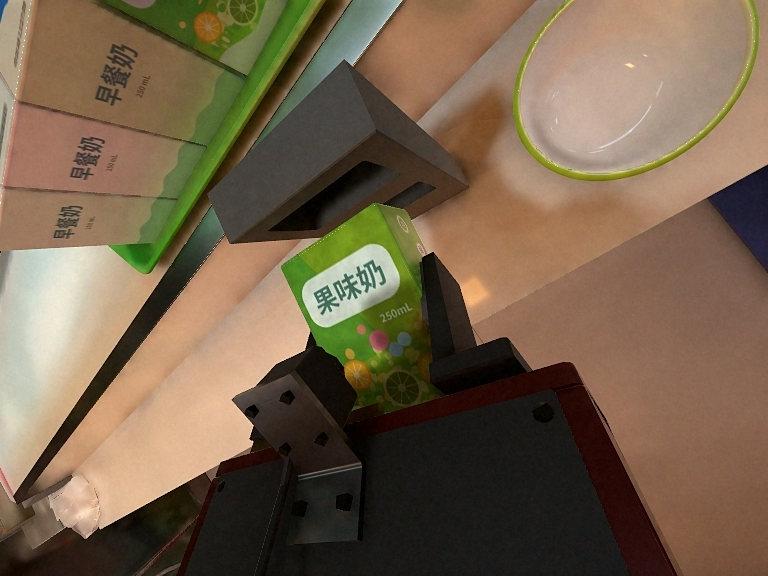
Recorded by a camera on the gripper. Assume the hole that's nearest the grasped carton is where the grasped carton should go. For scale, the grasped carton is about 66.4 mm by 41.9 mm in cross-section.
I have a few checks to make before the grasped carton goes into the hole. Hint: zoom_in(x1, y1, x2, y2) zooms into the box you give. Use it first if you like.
zoom_in(140, 120, 530, 510)
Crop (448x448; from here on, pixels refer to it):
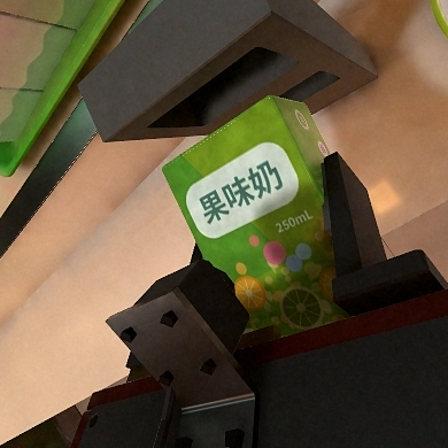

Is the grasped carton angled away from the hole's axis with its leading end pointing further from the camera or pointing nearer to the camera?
Further

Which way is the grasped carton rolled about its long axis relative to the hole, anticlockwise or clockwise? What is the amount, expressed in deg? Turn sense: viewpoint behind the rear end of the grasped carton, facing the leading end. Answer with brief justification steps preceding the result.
Across its leading end, its midline runs from (187, 163) to (289, 97)
Matched to the hole, that would run from (189, 163) to (288, 97)
So it's rolled about 3° clockwise
Final answer: 3° clockwise

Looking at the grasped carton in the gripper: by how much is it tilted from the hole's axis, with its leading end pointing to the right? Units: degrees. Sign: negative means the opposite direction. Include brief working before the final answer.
Leading end at (234, 133)
50 mm back along its center line: (280, 227)
If it were straight, that would be at (277, 228)
The difference has a component of 2.8 px to the right
At about 2.1 px/mm, that's 2.8 / 2.1 = 1.3 mm
Its rear end leans asin(1.3 / 50) = 1° that way, so its leading end points to the left
Final answer: -1
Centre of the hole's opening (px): (224, 94)
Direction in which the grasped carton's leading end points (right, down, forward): [-0.44, -0.90, 0.03]
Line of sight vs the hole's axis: 72°
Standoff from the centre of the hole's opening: 17.3 mm
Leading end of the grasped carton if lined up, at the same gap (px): (240, 128)
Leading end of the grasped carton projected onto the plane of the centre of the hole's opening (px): (219, 100)
